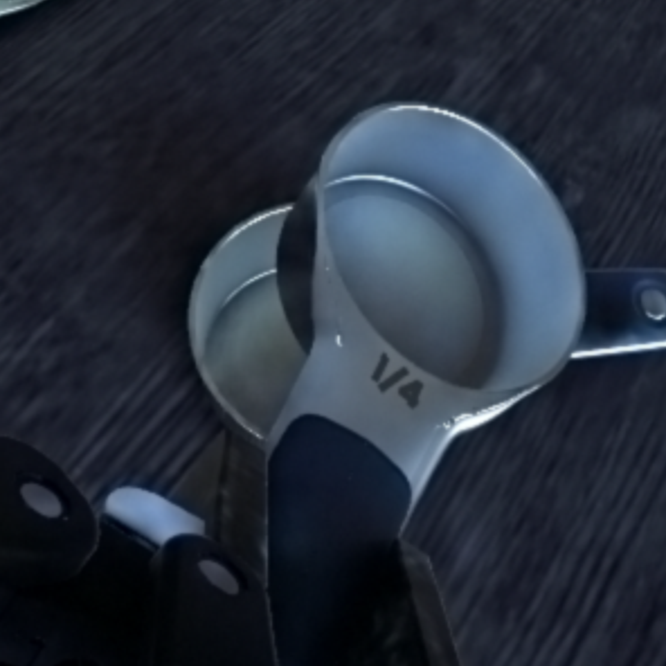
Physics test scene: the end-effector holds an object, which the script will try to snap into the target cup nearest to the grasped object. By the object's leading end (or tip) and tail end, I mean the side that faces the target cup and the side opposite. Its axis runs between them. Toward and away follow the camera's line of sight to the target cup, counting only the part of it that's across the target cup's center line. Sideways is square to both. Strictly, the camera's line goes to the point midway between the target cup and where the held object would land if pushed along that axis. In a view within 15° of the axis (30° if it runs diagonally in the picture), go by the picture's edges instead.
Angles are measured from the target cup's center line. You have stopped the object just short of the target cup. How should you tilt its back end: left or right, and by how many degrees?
Left, 15°
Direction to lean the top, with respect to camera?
Toward the camera.
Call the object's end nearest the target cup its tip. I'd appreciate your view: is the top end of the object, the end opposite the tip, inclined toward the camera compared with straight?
No
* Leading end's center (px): (395, 291)
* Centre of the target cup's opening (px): (329, 321)
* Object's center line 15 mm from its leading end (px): (435, 261)
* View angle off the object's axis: 40°
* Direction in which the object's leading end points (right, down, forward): [-0.49, 0.41, 0.77]
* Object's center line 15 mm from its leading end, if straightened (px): (414, 258)
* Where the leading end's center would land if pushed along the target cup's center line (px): (365, 340)
